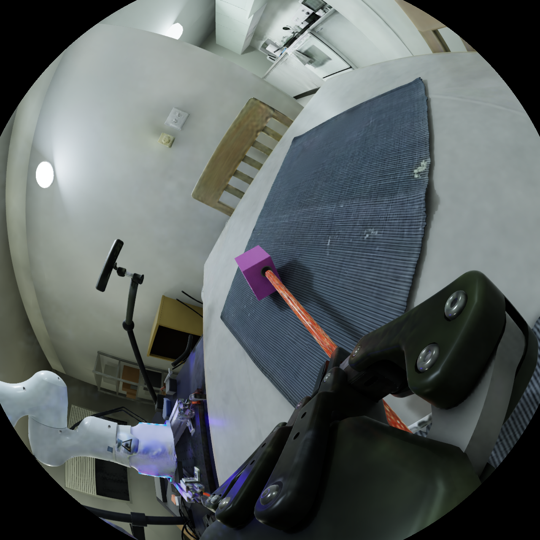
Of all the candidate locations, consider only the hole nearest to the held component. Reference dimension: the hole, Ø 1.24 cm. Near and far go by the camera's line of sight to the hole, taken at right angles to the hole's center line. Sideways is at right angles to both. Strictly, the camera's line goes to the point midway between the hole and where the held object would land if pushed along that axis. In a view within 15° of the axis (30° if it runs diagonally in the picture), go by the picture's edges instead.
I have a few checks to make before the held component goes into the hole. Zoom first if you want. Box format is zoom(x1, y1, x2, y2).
zoom(210, 220, 310, 320)
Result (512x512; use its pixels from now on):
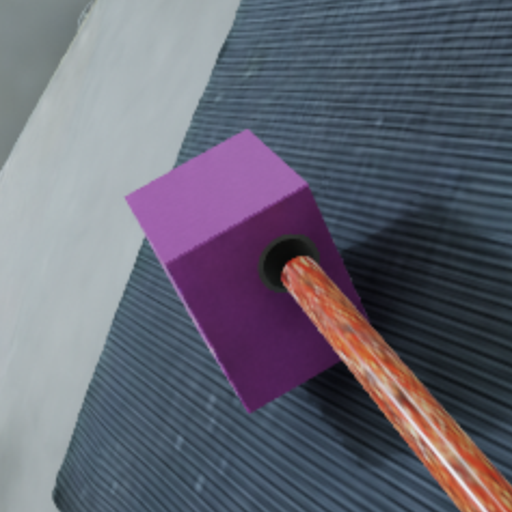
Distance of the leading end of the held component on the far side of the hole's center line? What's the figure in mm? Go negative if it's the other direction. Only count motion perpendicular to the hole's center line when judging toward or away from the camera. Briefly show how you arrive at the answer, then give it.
Leading end at (299, 273), hole at (288, 263)
Gap along the axis ≈ 10.0 mm
Pushed straight in, it lands at (284, 256)
Its miss has a component of 8.9 px toward the camera
Scale that way ≈ 3.72 px/mm
Offset = 8.9 / 3.72 = 2.4 mm
Final answer: -2.4
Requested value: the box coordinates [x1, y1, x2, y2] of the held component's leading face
[281, 255, 317, 290]
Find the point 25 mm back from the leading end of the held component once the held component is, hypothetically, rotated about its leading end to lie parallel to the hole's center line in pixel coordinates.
(342, 322)
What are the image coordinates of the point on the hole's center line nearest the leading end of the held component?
(304, 281)
